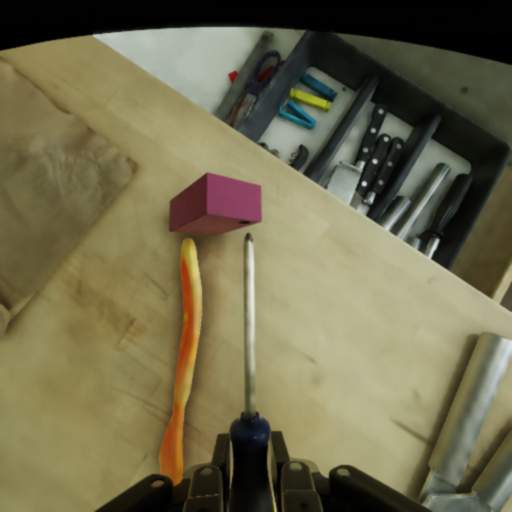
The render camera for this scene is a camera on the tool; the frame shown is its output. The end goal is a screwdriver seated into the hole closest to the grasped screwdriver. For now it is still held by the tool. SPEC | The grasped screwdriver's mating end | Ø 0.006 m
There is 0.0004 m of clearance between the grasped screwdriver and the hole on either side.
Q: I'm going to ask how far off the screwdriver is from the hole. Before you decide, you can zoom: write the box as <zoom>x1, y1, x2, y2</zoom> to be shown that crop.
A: <zoom>210, 210, 310, 310</zoom>
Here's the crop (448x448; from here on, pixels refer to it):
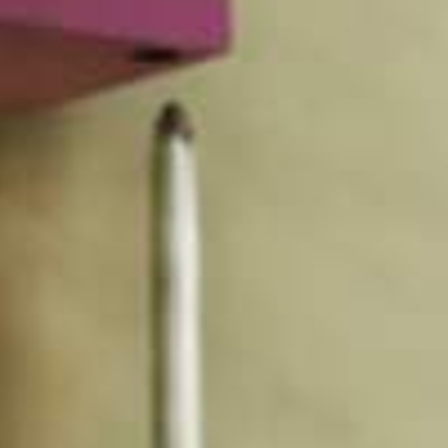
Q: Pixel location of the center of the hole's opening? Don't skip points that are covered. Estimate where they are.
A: (155, 56)
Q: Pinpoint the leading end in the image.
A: (172, 102)
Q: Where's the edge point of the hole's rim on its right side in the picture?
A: (182, 55)
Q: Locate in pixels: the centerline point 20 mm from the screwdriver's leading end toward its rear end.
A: (174, 260)
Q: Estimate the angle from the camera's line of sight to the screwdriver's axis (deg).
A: 80
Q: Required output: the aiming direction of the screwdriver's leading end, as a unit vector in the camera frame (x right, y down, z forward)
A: [-0.01, -1.00, 0.09]
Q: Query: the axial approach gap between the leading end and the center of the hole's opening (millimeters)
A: 6.5
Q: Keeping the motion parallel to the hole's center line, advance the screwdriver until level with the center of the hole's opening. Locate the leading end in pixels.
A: (172, 52)
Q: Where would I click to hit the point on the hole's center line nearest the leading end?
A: (156, 105)
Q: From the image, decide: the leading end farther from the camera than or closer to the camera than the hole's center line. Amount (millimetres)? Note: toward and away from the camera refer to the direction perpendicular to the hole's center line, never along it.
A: Hard to tell from this view: somewhere between 9.0 mm closer and 2.0 mm farther. I'd look again from closer, or from another side.
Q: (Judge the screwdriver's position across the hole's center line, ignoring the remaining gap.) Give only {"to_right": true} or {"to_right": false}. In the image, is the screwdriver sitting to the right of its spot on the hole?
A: {"to_right": true}
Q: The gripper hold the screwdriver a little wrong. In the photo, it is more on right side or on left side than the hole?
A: Right side
